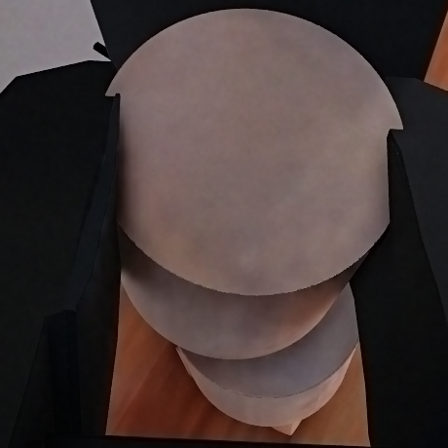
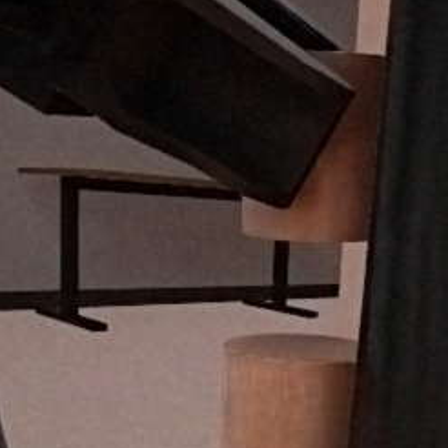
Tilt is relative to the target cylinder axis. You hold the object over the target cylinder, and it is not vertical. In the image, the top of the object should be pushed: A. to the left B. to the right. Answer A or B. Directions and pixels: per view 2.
B

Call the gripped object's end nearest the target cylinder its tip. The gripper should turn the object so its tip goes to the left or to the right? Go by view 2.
So the tip goes to the left.

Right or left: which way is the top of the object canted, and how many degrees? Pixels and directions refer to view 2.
Left, 3 degrees

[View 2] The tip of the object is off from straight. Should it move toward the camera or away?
toward

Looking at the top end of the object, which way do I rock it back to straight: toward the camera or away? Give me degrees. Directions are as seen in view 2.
Away from the camera, 5°

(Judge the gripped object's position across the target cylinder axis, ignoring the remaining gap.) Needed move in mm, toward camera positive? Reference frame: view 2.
4 mm

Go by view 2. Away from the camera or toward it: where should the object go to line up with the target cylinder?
Toward it

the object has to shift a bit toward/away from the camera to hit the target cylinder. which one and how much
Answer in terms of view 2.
toward, 4 mm

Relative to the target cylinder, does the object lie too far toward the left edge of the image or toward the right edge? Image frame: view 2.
It lies too far toward the right edge.

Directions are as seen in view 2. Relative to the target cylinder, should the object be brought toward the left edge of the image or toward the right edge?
It should be brought toward the left edge.

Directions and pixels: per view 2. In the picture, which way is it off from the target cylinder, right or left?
right
